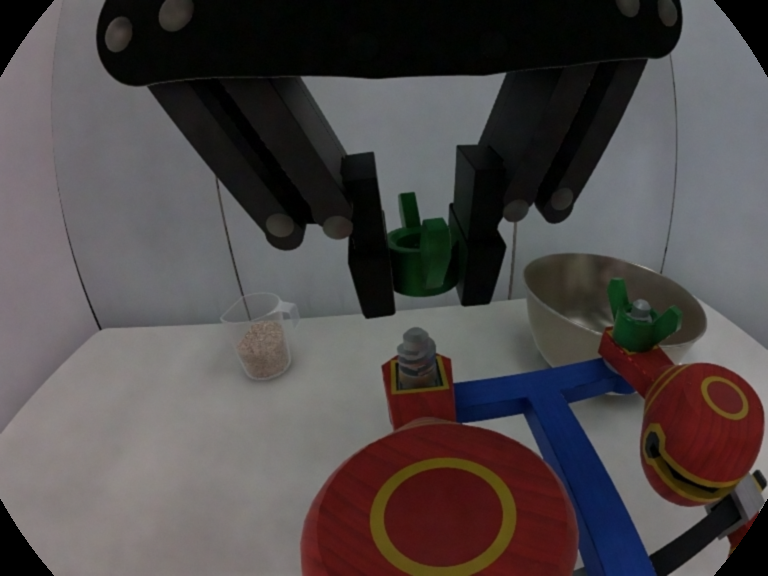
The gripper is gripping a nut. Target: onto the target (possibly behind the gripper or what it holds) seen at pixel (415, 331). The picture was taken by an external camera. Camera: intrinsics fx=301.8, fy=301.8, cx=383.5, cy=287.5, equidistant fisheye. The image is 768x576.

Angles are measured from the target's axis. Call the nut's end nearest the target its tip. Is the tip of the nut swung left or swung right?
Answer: It's swung right.
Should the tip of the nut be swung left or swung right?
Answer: It should be swung left.
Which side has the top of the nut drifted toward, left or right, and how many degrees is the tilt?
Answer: Left, 1.8°
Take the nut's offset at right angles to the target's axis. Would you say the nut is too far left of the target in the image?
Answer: No
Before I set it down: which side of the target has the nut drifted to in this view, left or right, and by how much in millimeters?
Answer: Right, 2.1 millimeters
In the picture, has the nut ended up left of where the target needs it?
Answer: No
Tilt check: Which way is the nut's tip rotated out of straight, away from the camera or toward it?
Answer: The tip is rotated 5.3° away from the camera.
